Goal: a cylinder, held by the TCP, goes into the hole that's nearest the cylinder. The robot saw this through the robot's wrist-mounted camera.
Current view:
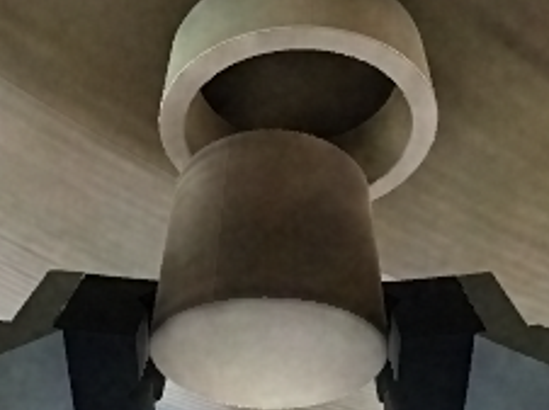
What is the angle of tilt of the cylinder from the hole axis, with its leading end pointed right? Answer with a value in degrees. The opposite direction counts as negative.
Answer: 0.1
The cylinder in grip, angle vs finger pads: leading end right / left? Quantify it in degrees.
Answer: 0.3 degrees right
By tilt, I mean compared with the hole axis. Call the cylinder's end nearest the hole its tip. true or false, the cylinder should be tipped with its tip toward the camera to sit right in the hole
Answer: true
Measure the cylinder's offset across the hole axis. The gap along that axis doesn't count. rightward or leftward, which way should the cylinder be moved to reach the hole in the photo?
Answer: rightward
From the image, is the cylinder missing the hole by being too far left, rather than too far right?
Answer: Yes
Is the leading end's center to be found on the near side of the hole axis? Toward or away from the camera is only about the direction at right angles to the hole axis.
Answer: No
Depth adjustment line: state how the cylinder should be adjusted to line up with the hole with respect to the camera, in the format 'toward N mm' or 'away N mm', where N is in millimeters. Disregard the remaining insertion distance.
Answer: toward 10.7 mm
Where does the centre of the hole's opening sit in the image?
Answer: (299, 136)
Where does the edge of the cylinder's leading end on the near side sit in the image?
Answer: (270, 126)
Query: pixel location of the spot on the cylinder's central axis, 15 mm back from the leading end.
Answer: (270, 275)
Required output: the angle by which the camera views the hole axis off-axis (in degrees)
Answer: 47.0
